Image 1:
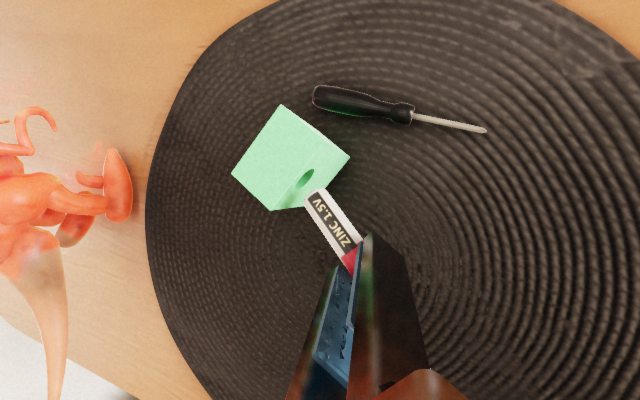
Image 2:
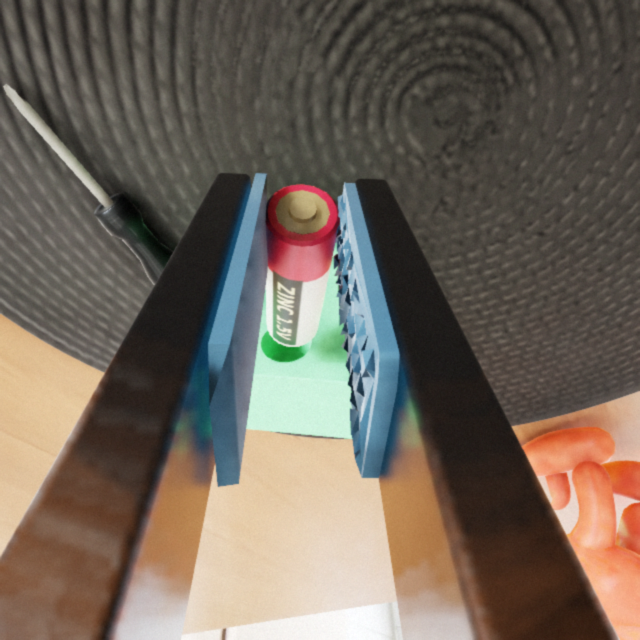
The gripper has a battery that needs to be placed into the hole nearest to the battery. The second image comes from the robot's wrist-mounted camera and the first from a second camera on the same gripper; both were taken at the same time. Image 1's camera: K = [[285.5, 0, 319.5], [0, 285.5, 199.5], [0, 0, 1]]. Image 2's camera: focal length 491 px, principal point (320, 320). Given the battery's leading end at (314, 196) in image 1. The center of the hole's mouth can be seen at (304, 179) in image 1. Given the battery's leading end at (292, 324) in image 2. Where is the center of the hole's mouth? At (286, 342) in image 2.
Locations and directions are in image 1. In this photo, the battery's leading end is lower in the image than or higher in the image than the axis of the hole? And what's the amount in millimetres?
3.2 mm lower

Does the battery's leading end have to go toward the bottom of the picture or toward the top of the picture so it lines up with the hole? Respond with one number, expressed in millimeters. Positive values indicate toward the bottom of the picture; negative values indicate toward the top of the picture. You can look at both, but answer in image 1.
-3.2

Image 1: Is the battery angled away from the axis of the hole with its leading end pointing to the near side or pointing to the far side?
far side

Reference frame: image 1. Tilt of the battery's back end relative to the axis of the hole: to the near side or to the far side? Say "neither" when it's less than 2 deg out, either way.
near side

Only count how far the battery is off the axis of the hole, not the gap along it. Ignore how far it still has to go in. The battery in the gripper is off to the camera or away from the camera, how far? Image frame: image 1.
To the camera, 1.4 mm.

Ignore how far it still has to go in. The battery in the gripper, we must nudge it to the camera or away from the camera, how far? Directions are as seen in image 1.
Away from the camera, 1.4 mm.

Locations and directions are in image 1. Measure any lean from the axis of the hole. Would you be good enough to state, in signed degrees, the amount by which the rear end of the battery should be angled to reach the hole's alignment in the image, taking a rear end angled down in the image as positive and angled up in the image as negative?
-11°

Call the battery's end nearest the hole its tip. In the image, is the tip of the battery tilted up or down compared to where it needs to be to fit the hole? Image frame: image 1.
up
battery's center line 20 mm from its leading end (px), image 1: (335, 225)
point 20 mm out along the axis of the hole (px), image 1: (332, 204)
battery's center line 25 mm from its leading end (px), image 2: (296, 278)
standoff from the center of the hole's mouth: 10.2 mm
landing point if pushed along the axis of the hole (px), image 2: (294, 348)
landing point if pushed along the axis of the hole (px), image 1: (300, 183)
